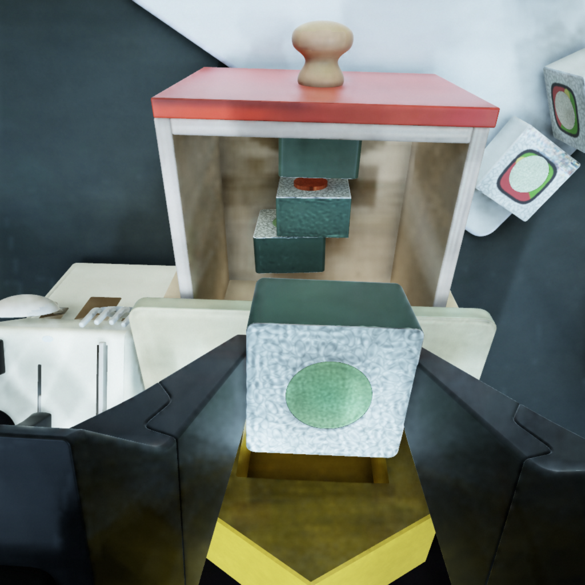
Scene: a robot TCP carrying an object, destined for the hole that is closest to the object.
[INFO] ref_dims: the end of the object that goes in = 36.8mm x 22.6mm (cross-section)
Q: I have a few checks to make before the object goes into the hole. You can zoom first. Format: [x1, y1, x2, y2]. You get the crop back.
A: [150, 255, 480, 585]
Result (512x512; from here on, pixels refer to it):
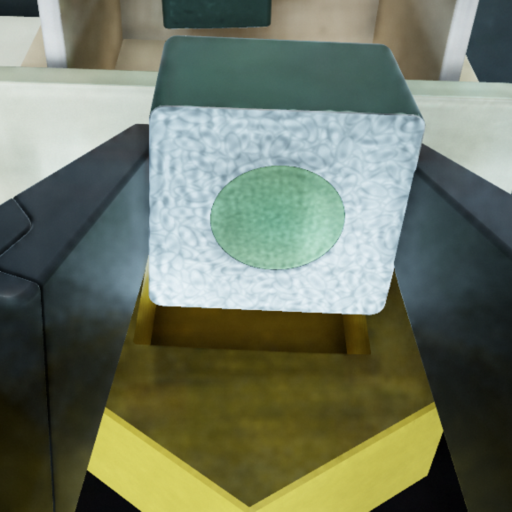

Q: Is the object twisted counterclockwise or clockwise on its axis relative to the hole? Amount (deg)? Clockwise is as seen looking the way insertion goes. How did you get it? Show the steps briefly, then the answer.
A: Across its leading end, its midline runs from (157, 258) to (369, 266)
Matched to the hole, that would run from (157, 255) to (370, 268)
So it's rolled about 2° counterclockwise
So: 2 degrees counterclockwise

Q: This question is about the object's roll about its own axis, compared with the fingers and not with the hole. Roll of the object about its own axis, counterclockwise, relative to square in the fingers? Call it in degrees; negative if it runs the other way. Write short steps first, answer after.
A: Across its leading end, its midline runs from (157, 258) to (369, 266)
Square in the fingers, that would run from (157, 256) to (370, 268)
So it's rolled about 1° counterclockwise
So: 1

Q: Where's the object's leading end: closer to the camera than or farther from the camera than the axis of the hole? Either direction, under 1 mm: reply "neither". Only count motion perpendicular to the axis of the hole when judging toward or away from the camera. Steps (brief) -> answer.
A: Leading end at (263, 262), hole at (252, 286)
Gap along the axis ≈ 12.1 mm
Pushed straight in, it lands at (260, 307)
Its miss has a component of 20.1 px closer to the camera
Scale that way ≈ 4.6 px/mm
Offset = 20.1 / 4.6 = 4.4 mm
So: closer

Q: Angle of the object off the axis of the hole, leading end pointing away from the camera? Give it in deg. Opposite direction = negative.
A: -7

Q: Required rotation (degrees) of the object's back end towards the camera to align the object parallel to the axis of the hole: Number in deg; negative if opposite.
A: 7

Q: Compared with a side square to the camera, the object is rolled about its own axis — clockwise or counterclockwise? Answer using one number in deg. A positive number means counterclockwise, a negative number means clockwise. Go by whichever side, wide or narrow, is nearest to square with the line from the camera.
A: 6

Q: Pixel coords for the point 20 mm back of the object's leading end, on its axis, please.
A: (272, 165)

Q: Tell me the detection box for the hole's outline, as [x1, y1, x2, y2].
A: [132, 228, 371, 356]

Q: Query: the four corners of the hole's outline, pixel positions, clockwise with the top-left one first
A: (152, 228), (353, 237), (371, 356), (132, 344)

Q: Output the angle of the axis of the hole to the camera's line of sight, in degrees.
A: 38

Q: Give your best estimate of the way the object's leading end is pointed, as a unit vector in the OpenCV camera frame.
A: [-0.04, 0.89, 0.45]

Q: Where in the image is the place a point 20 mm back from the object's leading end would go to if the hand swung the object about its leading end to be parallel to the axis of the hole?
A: (269, 175)

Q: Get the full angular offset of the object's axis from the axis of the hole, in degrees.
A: 7
